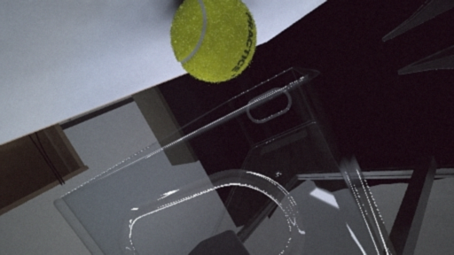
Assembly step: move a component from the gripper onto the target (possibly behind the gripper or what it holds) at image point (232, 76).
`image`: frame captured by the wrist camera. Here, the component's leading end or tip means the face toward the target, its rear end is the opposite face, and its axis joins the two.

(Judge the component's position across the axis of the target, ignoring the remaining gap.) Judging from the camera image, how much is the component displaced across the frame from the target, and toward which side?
3.3 mm toward the left
